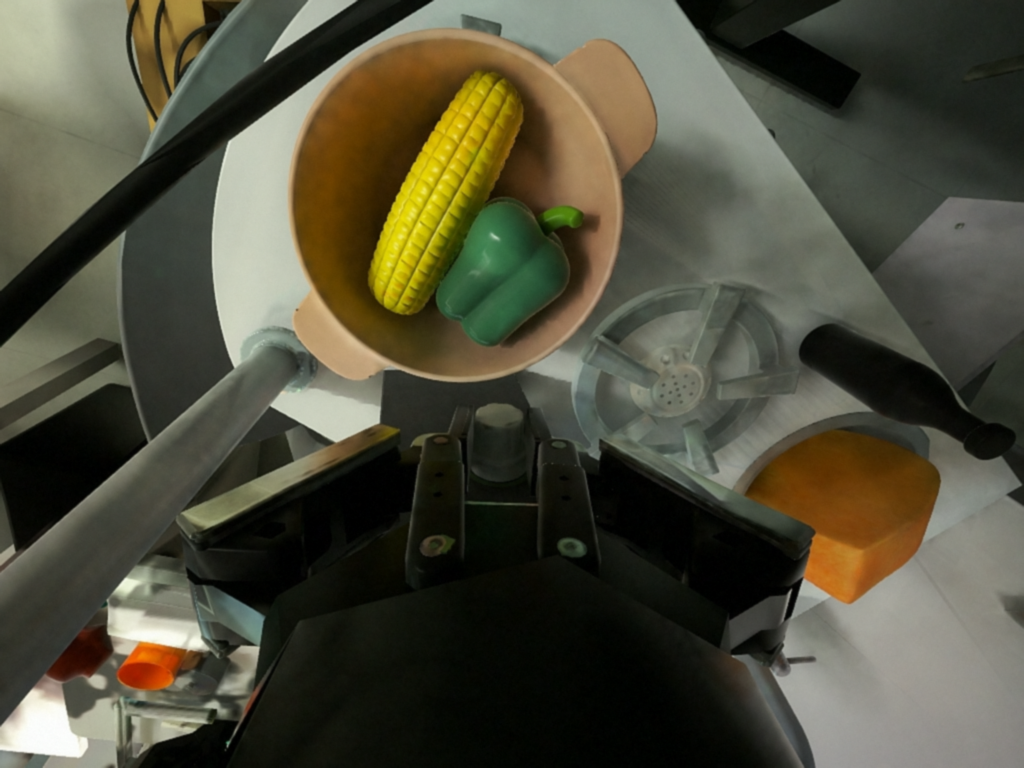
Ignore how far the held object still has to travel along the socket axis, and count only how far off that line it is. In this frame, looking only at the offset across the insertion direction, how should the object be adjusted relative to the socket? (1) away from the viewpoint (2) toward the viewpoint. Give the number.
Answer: 1
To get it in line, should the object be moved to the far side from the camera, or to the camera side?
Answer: To the far side from the camera, 5 mm.
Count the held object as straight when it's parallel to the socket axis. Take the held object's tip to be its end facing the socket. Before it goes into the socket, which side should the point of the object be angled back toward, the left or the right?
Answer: It should be angled back toward the left.
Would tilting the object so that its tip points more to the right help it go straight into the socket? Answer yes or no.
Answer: no
